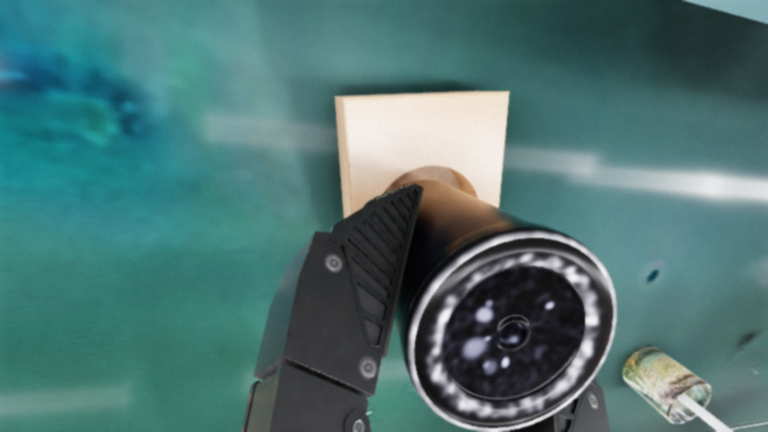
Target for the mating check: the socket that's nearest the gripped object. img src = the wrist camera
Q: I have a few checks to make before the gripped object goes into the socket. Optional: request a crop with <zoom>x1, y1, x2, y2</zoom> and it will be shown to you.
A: <zoom>200, 52, 580, 432</zoom>
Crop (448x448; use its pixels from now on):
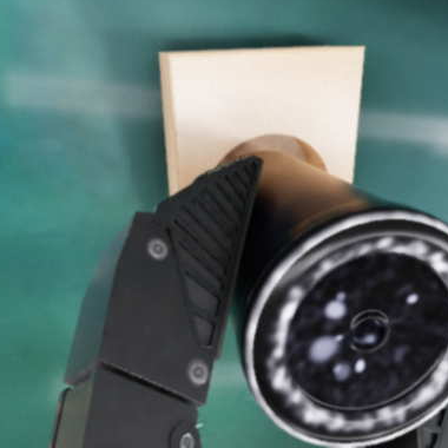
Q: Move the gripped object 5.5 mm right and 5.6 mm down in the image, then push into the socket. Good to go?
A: Not yet. That move goes the wrong way. Tilt the gripped object's tail end 4° right and 6° down in the image, pivoting on its leading end. Shift the gripped object 5.5 mm right and 5.6 mm up in the image. Then guide it straight in.
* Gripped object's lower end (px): (261, 215)
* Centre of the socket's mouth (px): (269, 199)
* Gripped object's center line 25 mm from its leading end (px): (278, 233)
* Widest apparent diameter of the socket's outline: 133 px
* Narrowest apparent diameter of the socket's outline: 116 px
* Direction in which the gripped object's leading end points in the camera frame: [-0.17, -0.24, 0.95]
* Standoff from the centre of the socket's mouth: 5.1 mm
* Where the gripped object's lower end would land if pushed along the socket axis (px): (257, 211)
